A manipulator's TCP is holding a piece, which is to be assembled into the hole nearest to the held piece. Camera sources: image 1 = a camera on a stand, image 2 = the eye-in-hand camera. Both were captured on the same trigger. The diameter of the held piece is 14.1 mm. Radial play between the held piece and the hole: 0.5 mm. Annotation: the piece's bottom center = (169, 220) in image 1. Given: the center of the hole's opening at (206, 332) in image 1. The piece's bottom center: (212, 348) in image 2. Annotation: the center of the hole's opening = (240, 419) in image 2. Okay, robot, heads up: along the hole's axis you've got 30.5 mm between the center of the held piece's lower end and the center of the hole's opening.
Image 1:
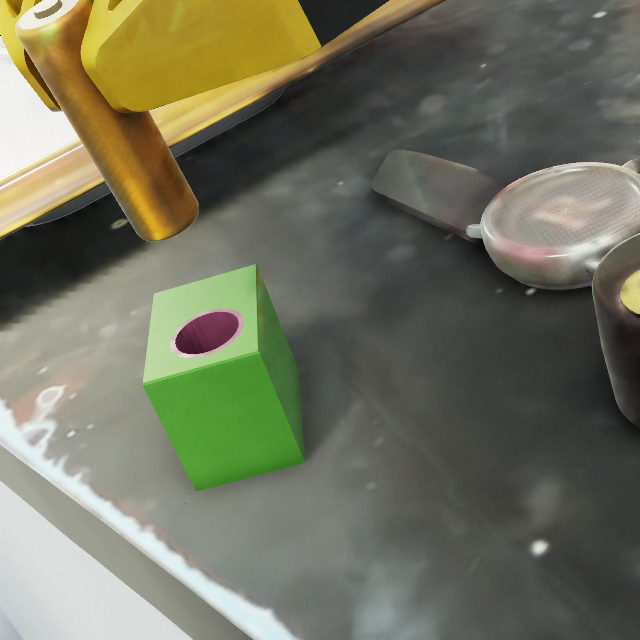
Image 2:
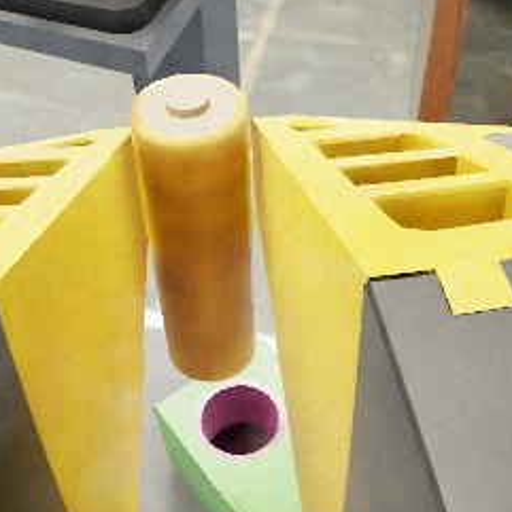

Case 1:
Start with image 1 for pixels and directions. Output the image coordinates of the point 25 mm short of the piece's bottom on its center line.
(112, 121)
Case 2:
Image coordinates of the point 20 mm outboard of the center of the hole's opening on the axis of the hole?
(174, 260)
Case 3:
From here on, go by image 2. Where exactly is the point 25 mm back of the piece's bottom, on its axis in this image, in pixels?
(201, 244)
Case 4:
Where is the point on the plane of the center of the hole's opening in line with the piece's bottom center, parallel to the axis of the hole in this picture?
(221, 419)
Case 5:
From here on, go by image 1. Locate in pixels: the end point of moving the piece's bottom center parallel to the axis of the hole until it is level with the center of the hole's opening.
(218, 334)
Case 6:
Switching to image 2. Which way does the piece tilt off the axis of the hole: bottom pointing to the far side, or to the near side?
Near side
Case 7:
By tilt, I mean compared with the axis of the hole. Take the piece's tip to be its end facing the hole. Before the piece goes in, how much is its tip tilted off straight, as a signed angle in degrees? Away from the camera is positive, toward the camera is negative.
-7°
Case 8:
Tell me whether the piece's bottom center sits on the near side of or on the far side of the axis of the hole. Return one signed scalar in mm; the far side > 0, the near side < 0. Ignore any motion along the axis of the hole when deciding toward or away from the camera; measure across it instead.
0.3
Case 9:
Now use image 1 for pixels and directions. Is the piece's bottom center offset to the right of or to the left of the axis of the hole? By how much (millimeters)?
2.3 mm right
